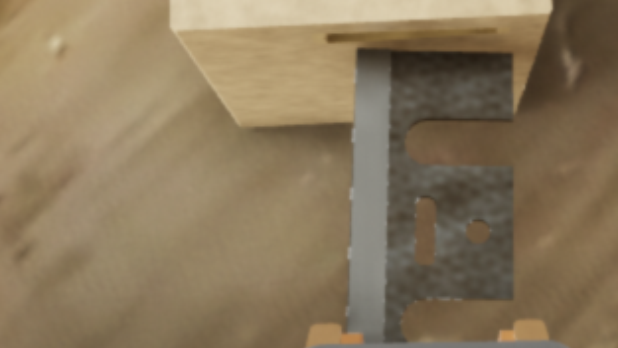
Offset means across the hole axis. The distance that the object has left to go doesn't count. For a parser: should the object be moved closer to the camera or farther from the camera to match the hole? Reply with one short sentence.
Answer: It should be moved closer to the camera.
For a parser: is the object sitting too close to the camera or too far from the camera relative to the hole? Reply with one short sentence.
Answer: It is too far from the camera.
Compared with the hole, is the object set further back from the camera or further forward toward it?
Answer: Further back
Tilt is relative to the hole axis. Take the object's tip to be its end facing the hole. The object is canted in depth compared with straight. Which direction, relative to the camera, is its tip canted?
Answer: Away from the camera
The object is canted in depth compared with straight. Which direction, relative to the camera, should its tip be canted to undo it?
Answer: Toward the camera
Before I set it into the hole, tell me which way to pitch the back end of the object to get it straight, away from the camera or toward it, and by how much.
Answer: Away from the camera by 2.7°
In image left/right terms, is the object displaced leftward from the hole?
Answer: No
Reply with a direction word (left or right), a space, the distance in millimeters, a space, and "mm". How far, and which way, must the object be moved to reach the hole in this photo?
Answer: left 3 mm
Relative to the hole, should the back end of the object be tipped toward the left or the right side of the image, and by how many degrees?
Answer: Toward the right side, 3.9 degrees
